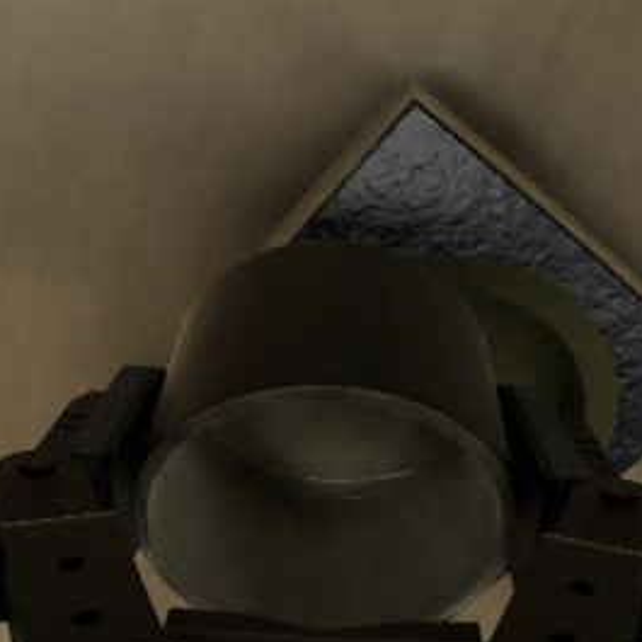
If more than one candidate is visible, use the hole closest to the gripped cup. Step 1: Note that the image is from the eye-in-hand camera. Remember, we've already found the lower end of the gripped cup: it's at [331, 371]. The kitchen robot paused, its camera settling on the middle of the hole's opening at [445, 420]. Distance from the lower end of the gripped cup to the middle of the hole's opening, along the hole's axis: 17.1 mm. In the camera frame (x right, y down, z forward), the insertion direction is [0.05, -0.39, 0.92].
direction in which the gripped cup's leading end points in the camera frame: [0.05, -0.53, 0.85]
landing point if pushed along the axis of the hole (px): [333, 328]
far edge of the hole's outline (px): [448, 531]

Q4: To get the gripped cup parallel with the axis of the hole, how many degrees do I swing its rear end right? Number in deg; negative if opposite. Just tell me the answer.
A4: 1
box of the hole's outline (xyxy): [302, 290, 585, 531]

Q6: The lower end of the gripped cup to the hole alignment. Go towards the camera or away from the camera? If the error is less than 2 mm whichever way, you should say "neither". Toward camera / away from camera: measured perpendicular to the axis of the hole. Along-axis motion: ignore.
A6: away

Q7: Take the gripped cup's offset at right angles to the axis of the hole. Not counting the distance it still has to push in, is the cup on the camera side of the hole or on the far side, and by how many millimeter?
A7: On the camera side, 23 mm.
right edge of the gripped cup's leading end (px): [488, 362]
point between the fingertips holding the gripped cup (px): [328, 436]
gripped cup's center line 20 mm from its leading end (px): [328, 449]
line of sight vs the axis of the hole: 33°

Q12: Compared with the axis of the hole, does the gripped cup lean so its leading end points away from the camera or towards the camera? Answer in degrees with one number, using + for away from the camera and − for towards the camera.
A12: -9

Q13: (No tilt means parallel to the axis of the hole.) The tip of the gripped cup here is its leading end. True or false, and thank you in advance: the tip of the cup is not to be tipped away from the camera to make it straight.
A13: False
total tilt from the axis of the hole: 9°
